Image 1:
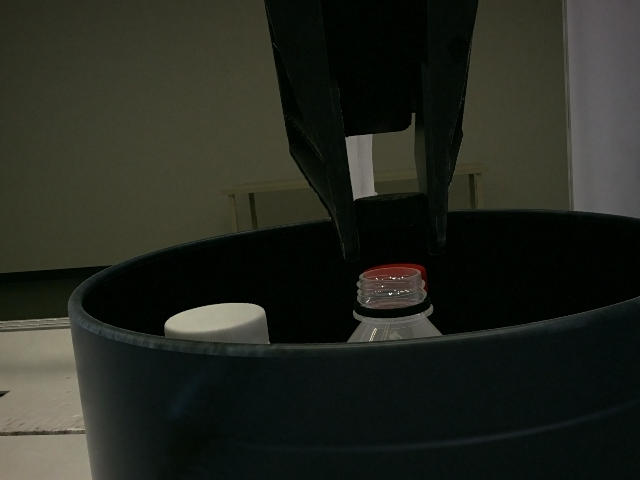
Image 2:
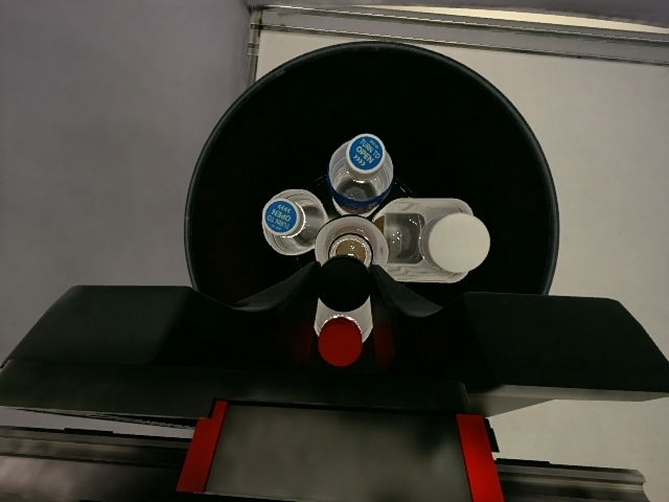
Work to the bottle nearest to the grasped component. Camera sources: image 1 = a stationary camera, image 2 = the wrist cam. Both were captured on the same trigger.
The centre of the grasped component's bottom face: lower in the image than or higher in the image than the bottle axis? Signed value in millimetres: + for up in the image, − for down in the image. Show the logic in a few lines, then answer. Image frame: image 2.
Leading end at [343, 280], bottle at [350, 256]
Gap along the axis ≈ 18.3 mm
Pushed straight on, it lands at [344, 275]
Its miss has a component of 18.9 px down in the image
Scale that way ≈ 1.56 px/mm
Offset = 18.9 / 1.56 = 12.1 mm
So: -12.1
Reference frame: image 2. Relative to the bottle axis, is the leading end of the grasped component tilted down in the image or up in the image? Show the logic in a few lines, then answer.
Leading end at [343, 280]
10 mm back along its center line: [343, 284]
If it were straight, that would be at [343, 284]
The difference has a component of 0.5 px down in the image
At about 1.88 px/mm, that's 0.5 / 1.88 = 0.3 mm
Its tail end leans asin(0.3 / 10) = 2° that way, so its leading end points up in the image
So: Up
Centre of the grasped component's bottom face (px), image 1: [391, 223]
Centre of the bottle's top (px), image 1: [389, 273]
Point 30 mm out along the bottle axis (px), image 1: [383, 199]
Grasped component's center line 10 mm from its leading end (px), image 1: [389, 199]
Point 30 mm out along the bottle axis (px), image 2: [349, 261]
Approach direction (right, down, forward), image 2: [0.07, -0.06, 1.00]
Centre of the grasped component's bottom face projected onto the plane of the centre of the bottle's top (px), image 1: [394, 267]
